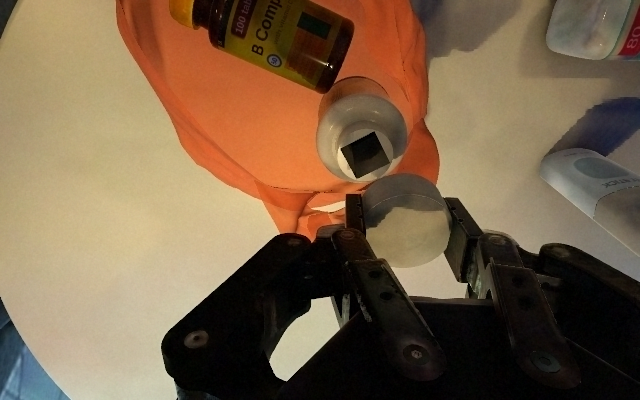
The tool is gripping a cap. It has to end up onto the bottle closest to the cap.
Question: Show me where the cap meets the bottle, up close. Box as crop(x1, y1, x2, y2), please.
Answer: crop(310, 120, 490, 300)
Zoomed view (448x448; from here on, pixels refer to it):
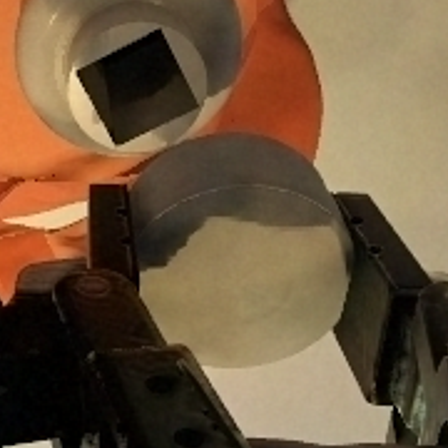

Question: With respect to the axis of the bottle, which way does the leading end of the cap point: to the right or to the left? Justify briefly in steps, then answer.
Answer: Leading end at (224, 221)
10 mm back along its center line: (231, 253)
If it were straight, that would be at (234, 249)
The difference has a component of 4.1 px to the left
At about 5.74 px/mm, that's 4.1 / 5.74 = 0.7 mm
Its tail end leans asin(0.7 / 10) = 4° that way, so its leading end points to the right
=> Right

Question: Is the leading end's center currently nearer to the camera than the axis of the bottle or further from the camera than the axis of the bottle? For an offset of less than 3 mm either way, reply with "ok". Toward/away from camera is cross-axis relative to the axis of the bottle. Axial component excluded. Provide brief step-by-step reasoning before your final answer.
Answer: Leading end at (224, 221), bottle at (137, 89)
Gap along the axis ≈ 42.2 mm
Pushed straight on, it lands at (192, 130)
Its miss has a component of 55.5 px further from the camera
Scale that way ≈ 4.05 px/mm
Offset = 55.5 / 4.05 = 13.7 mm
=> Further

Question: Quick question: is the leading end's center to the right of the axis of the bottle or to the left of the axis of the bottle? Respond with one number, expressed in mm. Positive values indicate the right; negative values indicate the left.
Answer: 8.9

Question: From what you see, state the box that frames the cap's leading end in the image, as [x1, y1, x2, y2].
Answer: [123, 132, 330, 300]

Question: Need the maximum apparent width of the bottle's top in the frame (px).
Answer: 140 px

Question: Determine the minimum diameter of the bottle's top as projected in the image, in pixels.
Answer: 128 px

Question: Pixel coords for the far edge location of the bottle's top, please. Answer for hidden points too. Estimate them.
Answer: (156, 149)

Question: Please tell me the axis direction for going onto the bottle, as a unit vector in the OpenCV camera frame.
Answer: [0.02, -0.47, 0.88]

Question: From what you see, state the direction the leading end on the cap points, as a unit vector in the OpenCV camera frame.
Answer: [0.06, -0.54, 0.84]
